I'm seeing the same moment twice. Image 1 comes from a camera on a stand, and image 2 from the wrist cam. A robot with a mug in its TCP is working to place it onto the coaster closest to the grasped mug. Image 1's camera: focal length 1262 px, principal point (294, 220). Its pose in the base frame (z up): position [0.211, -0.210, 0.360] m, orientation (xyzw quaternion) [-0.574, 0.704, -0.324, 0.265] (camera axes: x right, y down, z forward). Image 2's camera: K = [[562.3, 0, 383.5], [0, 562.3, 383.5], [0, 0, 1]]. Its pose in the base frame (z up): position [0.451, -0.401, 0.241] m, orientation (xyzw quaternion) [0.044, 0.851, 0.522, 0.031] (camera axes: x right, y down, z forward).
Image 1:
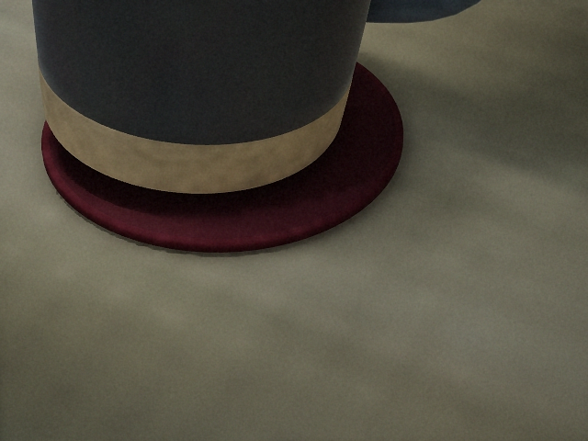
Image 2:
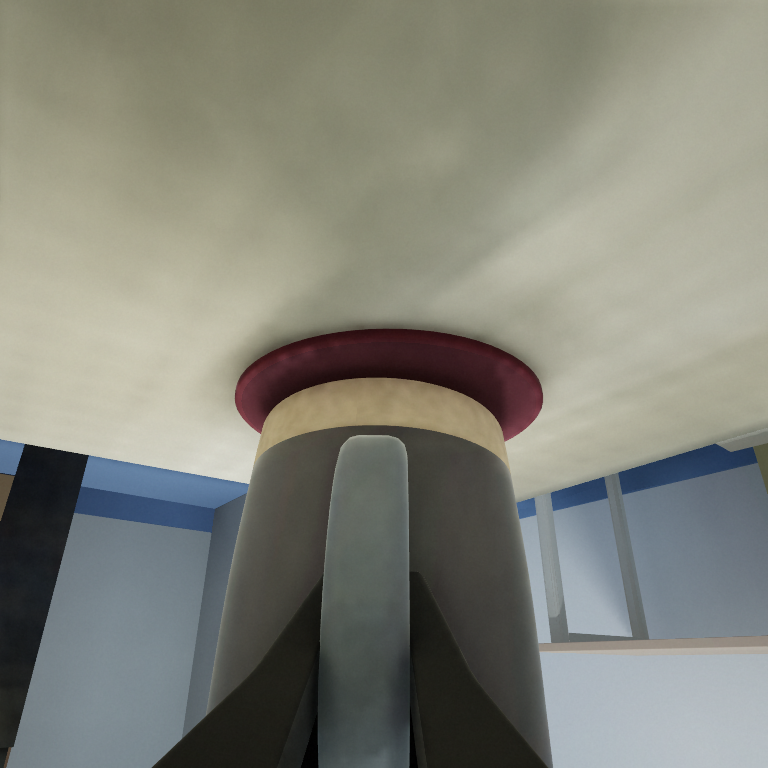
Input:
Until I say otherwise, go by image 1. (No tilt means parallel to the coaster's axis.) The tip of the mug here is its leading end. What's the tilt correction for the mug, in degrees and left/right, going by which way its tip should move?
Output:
5° right

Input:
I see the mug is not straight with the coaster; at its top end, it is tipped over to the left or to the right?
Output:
It is tipped to the right.

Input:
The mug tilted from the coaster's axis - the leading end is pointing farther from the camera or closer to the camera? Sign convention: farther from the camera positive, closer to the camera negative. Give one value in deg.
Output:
-1

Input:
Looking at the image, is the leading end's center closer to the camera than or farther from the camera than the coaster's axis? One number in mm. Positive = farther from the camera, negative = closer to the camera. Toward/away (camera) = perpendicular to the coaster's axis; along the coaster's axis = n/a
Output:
1.6

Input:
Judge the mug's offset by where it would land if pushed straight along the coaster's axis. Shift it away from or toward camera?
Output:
Toward

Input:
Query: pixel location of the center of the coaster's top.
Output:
(224, 124)

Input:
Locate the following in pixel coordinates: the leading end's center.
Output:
(194, 104)

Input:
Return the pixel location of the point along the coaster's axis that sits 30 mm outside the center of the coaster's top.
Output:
(219, 21)

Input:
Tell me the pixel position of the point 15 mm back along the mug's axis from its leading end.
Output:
(197, 53)

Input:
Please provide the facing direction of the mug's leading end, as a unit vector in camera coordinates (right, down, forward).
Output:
[-0.09, 0.77, 0.63]

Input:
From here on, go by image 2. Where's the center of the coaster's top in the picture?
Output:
(388, 415)

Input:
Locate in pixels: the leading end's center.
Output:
(383, 440)

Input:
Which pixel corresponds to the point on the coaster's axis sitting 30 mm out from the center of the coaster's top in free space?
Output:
(388, 513)

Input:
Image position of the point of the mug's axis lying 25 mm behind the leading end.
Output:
(381, 518)

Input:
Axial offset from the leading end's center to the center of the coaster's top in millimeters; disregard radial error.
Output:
5.4 mm

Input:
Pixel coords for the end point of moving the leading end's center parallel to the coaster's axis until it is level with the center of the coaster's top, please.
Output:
(383, 424)

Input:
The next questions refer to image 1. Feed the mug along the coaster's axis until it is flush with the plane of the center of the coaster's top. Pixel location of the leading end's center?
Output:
(195, 122)

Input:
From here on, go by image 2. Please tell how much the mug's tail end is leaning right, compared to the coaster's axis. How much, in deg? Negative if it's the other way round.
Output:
-1

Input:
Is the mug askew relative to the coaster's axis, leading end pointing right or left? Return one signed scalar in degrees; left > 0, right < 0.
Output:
-1

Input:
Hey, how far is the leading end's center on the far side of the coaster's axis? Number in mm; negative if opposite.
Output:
7.2

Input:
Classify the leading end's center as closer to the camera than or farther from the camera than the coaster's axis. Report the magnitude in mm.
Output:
7.2 mm farther
